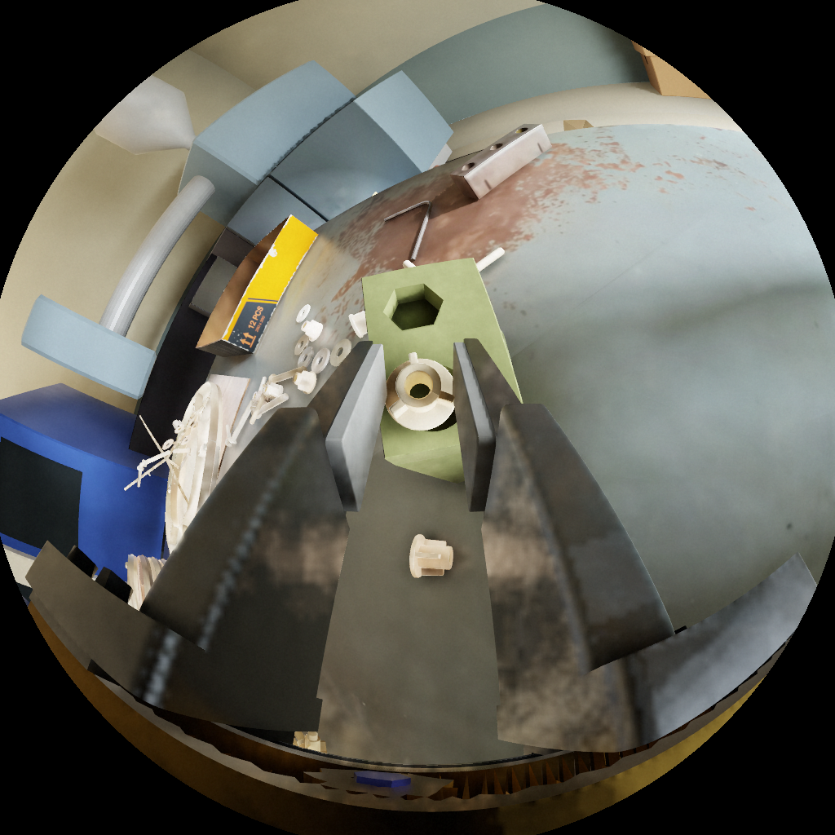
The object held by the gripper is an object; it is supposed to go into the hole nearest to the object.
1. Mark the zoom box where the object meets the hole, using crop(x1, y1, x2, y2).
crop(350, 300, 540, 490)
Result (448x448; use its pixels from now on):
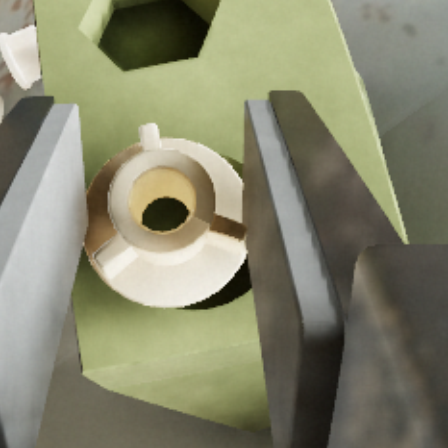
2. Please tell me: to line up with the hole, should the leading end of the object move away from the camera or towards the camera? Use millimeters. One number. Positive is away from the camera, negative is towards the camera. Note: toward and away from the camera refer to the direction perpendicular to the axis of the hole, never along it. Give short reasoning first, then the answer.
Leading end at (166, 223), hole at (194, 227)
Gap along the axis ≈ 4.8 mm
Pushed straight in, it lands at (169, 233)
Its miss has a component of 1.5 px towards the camera
Scale that way ≈ 6.42 px/mm
Offset = 1.5 / 6.42 = 0.2 mm
So: +0.2
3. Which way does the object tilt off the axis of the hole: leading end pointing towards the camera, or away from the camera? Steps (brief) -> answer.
Leading end at (166, 223)
10 mm back along its center line: (164, 211)
If it were straight, that would be at (160, 197)
The difference has a component of 13.8 px towards the camera
At about 7.33 px/mm, that's 13.8 / 7.33 = 1.9 mm
Its rear end leans asin(1.9 / 10) = 11° that way, so its leading end points away from the camera
So: Away
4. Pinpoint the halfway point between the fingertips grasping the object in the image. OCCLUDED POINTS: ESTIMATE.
(162, 162)
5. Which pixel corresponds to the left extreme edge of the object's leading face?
(84, 239)
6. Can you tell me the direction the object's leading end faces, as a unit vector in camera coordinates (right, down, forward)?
[0.04, 0.07, 1.00]
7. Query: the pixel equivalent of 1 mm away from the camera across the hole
6.4
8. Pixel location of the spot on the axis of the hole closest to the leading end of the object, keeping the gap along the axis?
(192, 216)
